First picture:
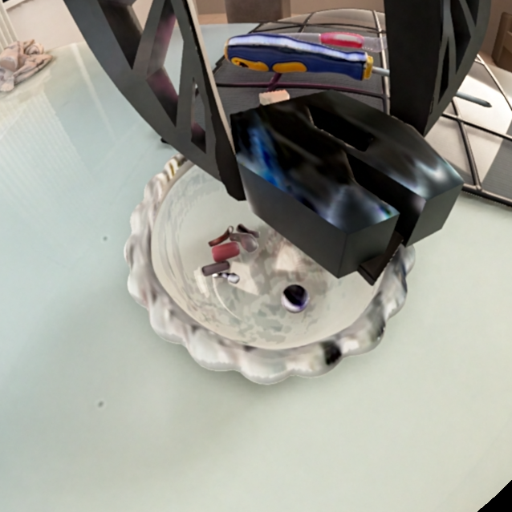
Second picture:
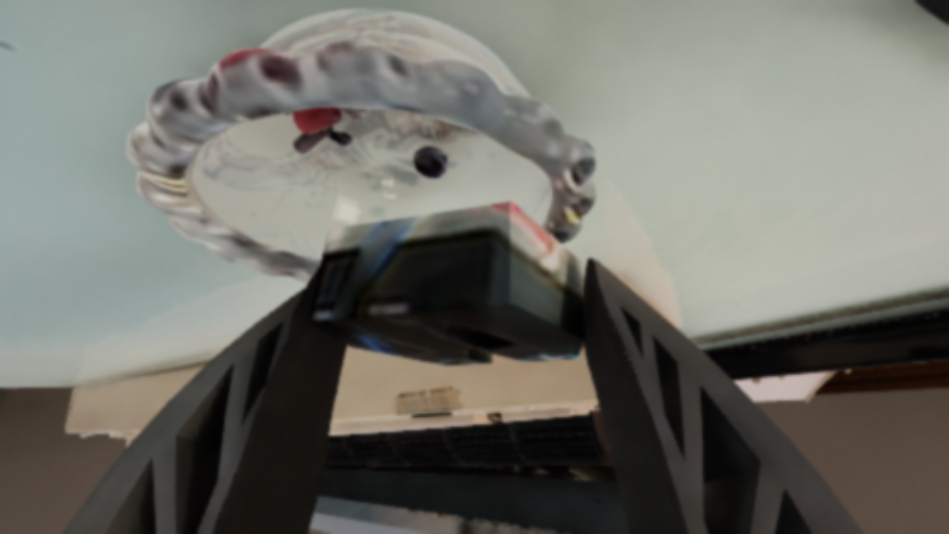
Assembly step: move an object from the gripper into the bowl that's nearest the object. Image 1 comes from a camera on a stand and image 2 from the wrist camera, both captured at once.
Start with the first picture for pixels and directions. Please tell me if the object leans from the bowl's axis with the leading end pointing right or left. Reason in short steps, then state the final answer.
Leading end at (334, 192)
10 mm back along its center line: (338, 163)
If it were straight, that would be at (340, 165)
The difference has a component of 1.9 px left
At about 3.97 px/mm, that's 1.9 / 3.97 = 0.5 mm
Its rear end leans asin(0.5 / 10) = 3° that way, so its leading end points right
Answer: Right
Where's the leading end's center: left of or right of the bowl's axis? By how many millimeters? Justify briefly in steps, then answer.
Leading end at (334, 192), bowl at (271, 213)
Gap along the axis ≈ 8.5 mm
Pushed straight in, it lands at (329, 211)
Its miss has a component of 57.7 px right
Scale that way ≈ 3.42 px/mm
Offset = 57.7 / 3.42 = 16.9 mm
Answer: Right, 16.9 mm
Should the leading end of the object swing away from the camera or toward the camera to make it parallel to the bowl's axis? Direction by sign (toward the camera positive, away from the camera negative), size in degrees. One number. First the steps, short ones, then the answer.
If it were straight, the object would be seen about 42° from end-on
It's seen about 44° from end-on
Its rear end leans 44 - 42 = 2° away from the camera, so its leading end points toward the camera
Answer: -2
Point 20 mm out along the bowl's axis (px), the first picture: (270, 163)
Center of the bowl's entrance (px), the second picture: (390, 233)
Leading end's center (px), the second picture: (470, 268)
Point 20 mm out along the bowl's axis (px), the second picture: (387, 323)
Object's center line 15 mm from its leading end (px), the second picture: (470, 336)
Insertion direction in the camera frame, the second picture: [-0.04, -0.94, 0.34]
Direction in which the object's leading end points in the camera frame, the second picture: [0.00, -0.92, 0.39]
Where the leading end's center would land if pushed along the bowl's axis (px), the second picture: (468, 232)
